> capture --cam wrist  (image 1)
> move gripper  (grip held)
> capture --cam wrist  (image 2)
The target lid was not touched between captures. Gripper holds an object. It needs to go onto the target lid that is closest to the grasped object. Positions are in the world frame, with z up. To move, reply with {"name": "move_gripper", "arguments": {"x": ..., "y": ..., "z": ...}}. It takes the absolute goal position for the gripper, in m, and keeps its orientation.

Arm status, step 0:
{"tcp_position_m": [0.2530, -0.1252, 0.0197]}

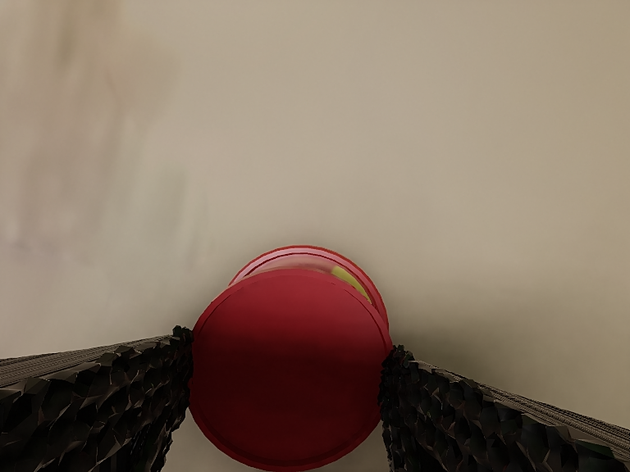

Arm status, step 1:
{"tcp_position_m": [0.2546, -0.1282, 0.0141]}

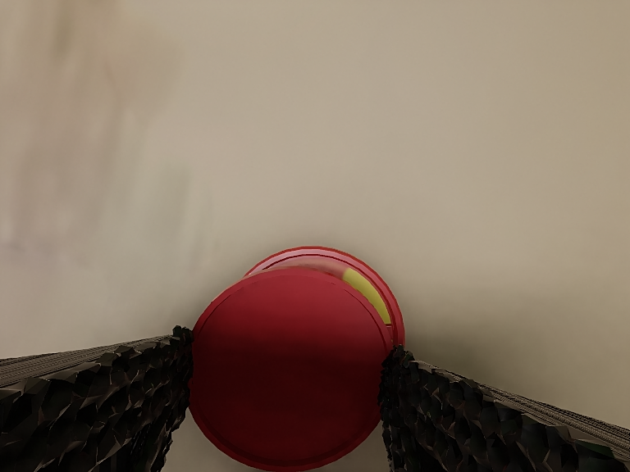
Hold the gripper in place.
{"name": "move_gripper", "arguments": {"x": 0.2546, "y": -0.1282, "z": 0.0141}}

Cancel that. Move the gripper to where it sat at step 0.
{"name": "move_gripper", "arguments": {"x": 0.2530, "y": -0.1252, "z": 0.0197}}
